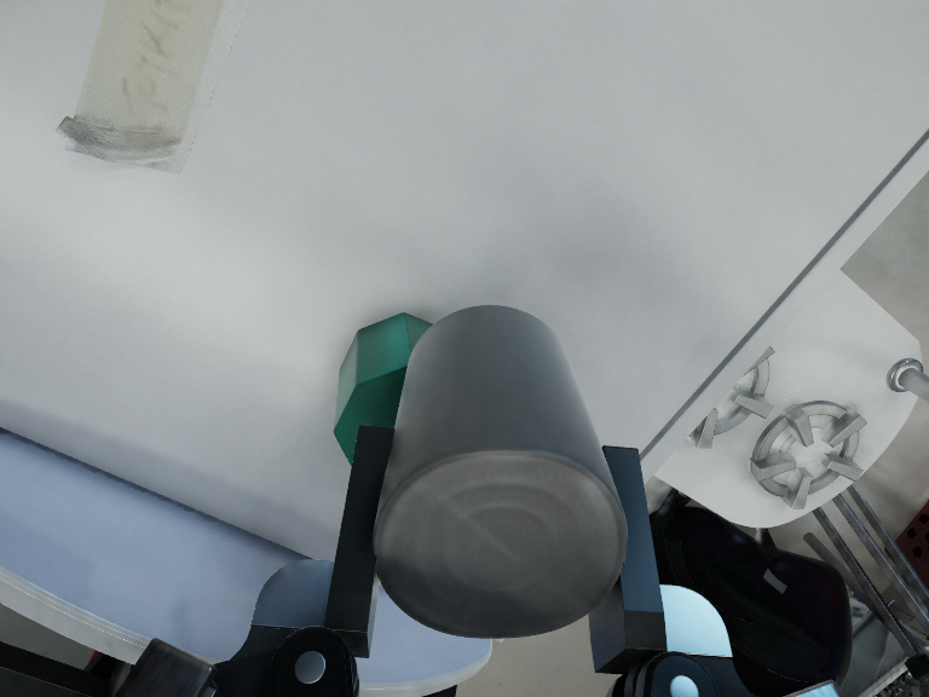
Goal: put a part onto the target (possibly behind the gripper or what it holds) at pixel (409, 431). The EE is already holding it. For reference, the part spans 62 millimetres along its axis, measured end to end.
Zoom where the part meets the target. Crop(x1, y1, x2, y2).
crop(280, 170, 730, 620)
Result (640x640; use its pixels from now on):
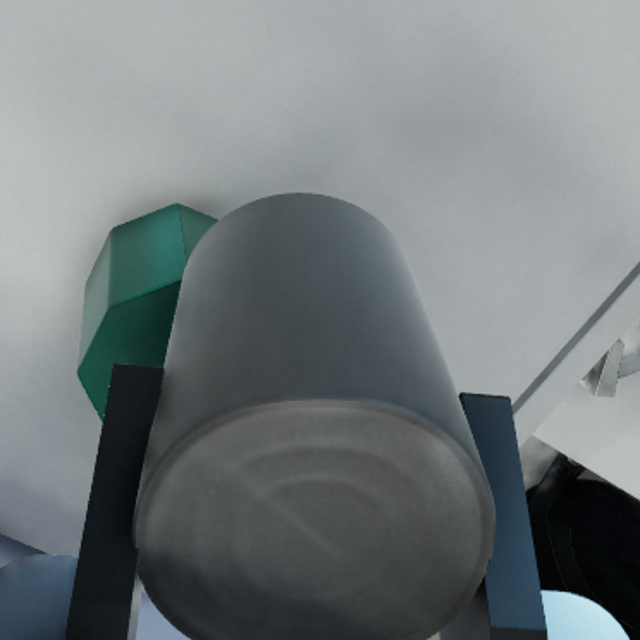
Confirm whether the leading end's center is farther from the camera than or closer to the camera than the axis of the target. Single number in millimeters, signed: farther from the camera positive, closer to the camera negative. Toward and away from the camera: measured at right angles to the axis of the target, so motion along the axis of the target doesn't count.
-11.8
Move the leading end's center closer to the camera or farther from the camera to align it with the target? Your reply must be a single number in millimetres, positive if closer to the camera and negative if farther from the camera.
-11.8
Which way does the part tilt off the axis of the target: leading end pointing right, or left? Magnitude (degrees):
9° right
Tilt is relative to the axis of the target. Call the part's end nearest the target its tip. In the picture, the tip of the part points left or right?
right
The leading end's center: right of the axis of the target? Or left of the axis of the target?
Right
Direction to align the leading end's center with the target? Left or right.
Left
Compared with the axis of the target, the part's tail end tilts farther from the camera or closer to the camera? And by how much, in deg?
0°
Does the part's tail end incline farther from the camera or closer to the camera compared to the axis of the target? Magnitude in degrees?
0°
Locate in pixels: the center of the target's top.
(184, 372)
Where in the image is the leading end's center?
(297, 299)
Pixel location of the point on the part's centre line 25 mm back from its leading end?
(302, 375)
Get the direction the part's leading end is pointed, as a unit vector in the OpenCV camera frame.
[0.00, -0.43, 0.90]
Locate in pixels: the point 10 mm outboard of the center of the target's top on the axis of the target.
(188, 401)
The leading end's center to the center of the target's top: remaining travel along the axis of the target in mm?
4.1 mm
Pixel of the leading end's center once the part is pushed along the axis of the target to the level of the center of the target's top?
(293, 289)
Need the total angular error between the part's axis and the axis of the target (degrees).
9
